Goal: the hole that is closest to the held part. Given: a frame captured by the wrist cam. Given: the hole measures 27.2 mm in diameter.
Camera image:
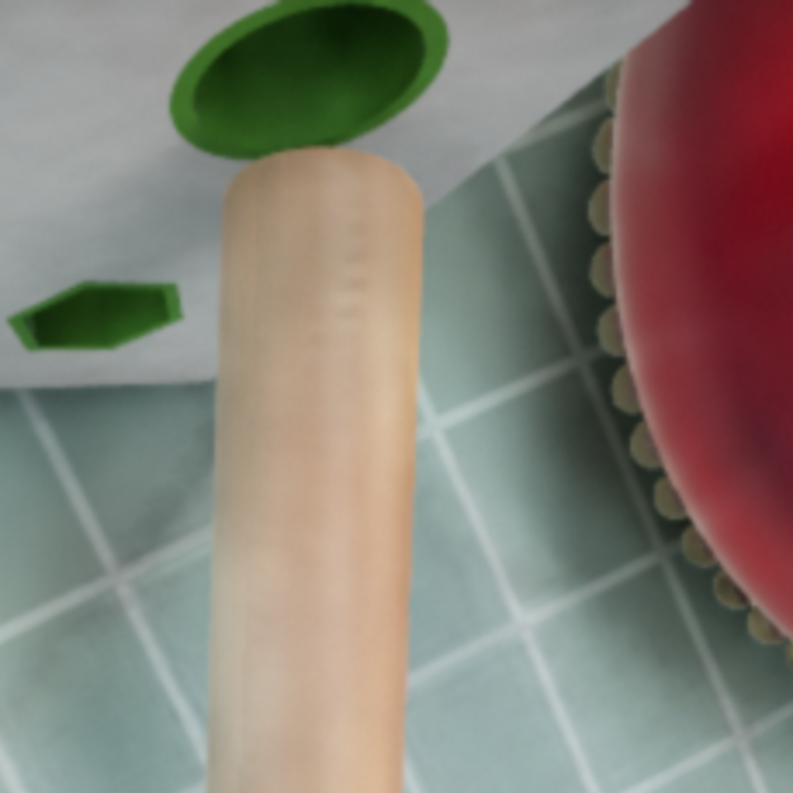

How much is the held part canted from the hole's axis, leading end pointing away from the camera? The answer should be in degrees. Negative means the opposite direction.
-1

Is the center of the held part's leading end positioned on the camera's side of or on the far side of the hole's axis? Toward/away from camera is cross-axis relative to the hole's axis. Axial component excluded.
Far side

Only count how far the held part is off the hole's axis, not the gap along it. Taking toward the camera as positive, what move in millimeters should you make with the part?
7.3 mm
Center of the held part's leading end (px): (323, 183)
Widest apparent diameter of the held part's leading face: 192 px
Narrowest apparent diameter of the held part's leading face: 83 px
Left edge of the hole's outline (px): (194, 117)
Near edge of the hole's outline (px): (295, 12)
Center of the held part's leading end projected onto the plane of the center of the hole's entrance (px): (311, 117)
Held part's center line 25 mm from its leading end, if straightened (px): (362, 392)
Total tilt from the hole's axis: 13°
